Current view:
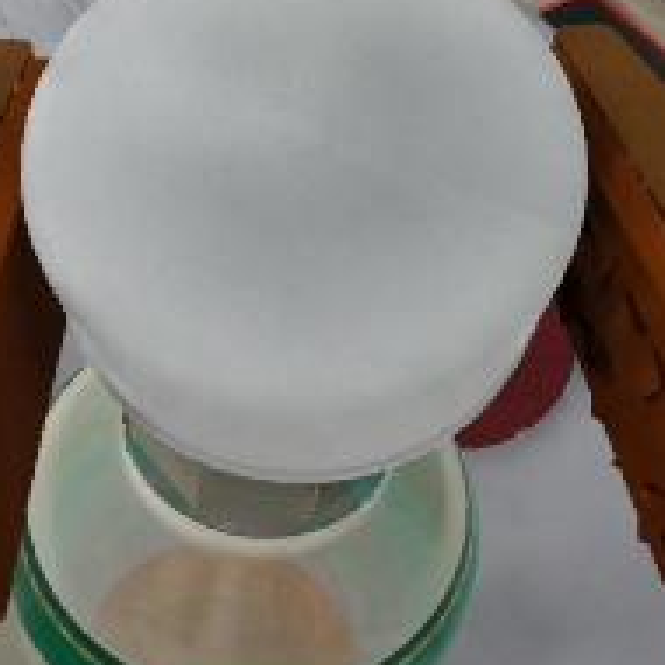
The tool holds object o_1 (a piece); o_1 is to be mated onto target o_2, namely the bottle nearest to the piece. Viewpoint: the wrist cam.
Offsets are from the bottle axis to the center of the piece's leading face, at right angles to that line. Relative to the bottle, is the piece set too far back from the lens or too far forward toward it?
Too far forward toward the lens, 4.3 mm.
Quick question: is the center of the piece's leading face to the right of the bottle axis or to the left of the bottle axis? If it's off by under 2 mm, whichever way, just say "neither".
neither
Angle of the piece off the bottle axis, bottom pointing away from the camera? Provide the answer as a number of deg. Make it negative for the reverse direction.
12
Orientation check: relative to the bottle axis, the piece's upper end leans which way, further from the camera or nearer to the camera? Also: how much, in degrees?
12 degrees nearer
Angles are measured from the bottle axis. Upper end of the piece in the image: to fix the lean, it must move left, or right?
right
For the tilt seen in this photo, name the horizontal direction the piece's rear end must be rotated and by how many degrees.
Right, 4°
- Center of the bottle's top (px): [267, 371]
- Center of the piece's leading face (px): [303, 251]
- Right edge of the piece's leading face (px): [540, 277]
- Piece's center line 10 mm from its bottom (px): [304, 181]
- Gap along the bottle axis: 26.4 mm
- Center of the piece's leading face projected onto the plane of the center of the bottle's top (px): [271, 415]
